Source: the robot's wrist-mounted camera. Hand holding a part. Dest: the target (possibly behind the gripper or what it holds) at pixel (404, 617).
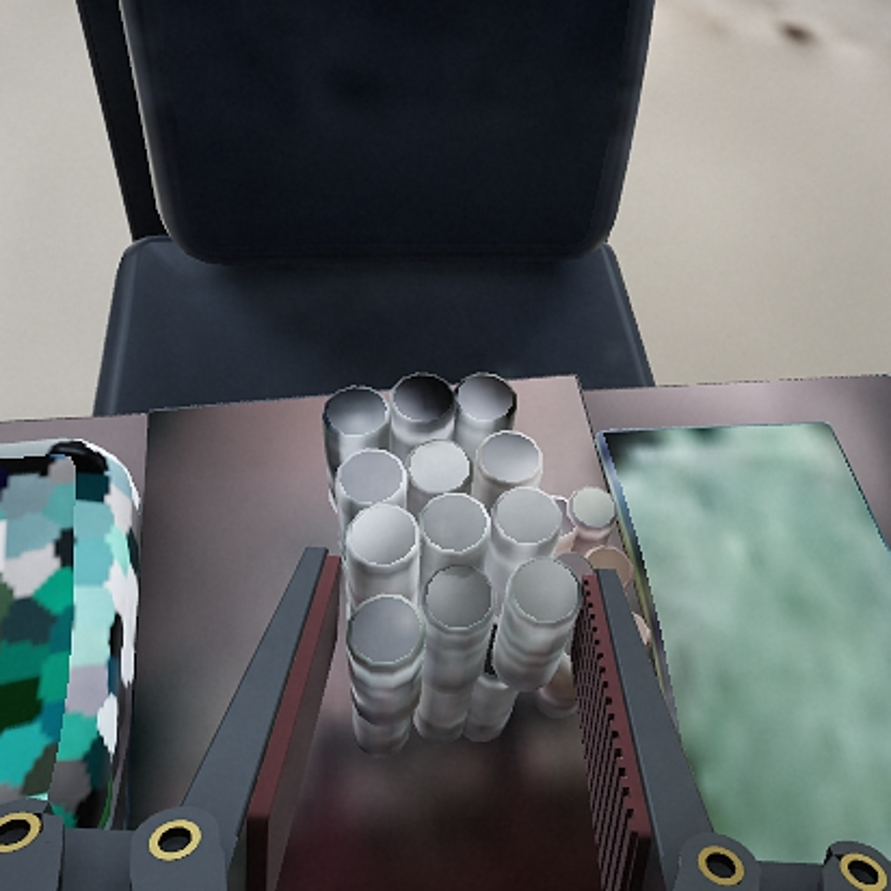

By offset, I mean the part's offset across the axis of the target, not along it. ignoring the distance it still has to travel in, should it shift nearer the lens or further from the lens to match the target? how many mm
further from the lens, 9.6 mm
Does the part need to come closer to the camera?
No.
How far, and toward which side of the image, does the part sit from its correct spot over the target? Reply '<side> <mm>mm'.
right 8.5mm
